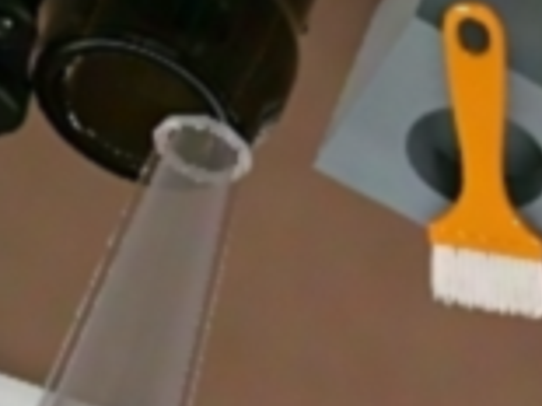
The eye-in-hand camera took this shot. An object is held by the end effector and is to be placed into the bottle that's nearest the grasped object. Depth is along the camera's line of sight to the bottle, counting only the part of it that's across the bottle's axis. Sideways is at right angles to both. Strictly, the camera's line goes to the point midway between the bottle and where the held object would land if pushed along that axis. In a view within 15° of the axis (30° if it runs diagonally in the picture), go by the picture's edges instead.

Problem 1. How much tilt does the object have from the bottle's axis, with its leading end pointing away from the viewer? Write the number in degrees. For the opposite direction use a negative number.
-1
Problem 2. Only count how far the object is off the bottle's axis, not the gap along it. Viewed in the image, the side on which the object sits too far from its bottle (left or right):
Right
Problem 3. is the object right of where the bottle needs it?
yes
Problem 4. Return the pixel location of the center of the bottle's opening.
x=136, y=116
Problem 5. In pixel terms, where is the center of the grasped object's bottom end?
x=204, y=144
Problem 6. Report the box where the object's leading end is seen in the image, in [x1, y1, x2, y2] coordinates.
[156, 110, 252, 176]
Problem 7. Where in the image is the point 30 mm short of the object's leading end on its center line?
x=136, y=345
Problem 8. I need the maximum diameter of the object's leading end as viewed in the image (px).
101 px
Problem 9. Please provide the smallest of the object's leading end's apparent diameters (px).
58 px
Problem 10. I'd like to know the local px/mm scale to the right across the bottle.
8.2
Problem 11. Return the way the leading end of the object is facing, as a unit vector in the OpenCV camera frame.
[0.19, -0.86, 0.48]
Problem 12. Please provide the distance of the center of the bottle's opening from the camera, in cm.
20.2 cm
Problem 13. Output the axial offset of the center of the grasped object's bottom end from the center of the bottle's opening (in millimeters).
2 mm
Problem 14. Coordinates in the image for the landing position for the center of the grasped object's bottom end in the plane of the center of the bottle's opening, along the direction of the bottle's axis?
x=208, y=135
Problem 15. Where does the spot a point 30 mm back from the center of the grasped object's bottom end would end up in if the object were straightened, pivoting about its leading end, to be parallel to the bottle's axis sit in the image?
x=116, y=335
